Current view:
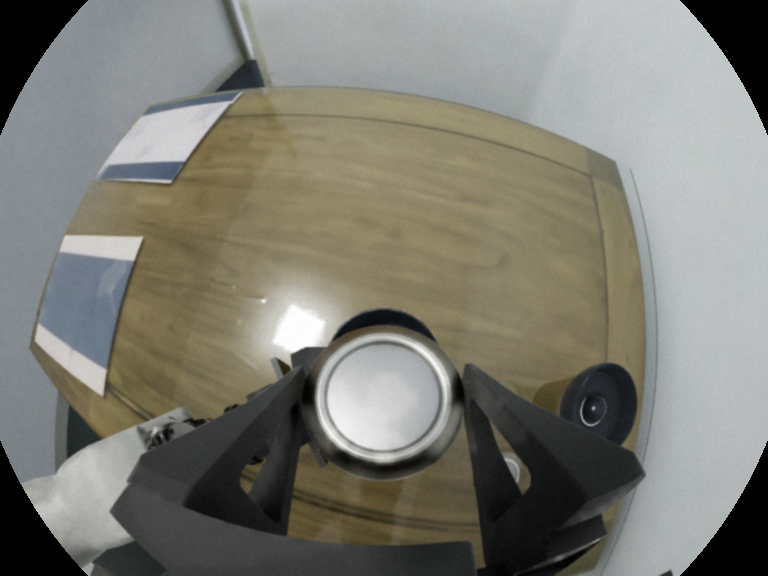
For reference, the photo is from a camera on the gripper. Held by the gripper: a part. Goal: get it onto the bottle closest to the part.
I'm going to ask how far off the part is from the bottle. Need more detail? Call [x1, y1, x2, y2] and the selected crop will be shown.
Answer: [190, 180, 540, 530]
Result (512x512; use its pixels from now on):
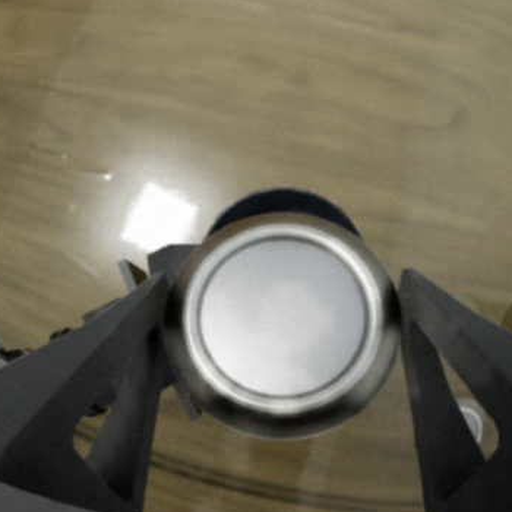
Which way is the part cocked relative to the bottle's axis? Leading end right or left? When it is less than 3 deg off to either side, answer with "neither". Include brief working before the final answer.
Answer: Leading end at [282, 324]
10 mm back along its center line: [282, 316]
If it were straight, that would be at [282, 327]
The difference has a component of 0.3 px right
At about 4.01 px/mm, that's 0.3 / 4.01 = 0.1 mm
Its top leans asin(0.1 / 10) = 1° that way, so its leading end points left
Answer: neither
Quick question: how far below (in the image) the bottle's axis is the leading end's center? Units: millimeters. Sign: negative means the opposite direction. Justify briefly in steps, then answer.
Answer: Leading end at [282, 324], bottle at [282, 271]
Gap along the axis ≈ 25.0 mm
Pushed straight on, it lands at [283, 319]
Its miss has a component of 48.1 px toward the bottom of the picture
Scale that way ≈ 2.95 px/mm
Offset = 48.1 / 2.95 = 16.3 mm
Answer: 16.3
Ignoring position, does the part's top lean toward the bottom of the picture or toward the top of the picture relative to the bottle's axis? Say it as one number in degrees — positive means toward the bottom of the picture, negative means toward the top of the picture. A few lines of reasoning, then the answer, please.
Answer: Leading end at [282, 324]
10 mm back along its center line: [282, 316]
If it were straight, that would be at [282, 327]
The difference has a component of 11.1 px toward the top of the picture
At about 3.9 px/mm, that's 11.1 / 3.9 = 2.8 mm
Its top leans asin(2.8 / 10) = 16° that way, so its leading end points toward the bottom of the picture
Answer: -16
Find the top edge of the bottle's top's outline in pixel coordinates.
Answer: [282, 185]
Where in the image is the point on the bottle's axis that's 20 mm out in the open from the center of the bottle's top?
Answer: [281, 267]
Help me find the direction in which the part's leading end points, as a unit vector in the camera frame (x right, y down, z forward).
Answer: [0.00, 0.58, 0.82]
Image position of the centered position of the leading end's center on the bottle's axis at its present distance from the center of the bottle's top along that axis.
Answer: [281, 266]
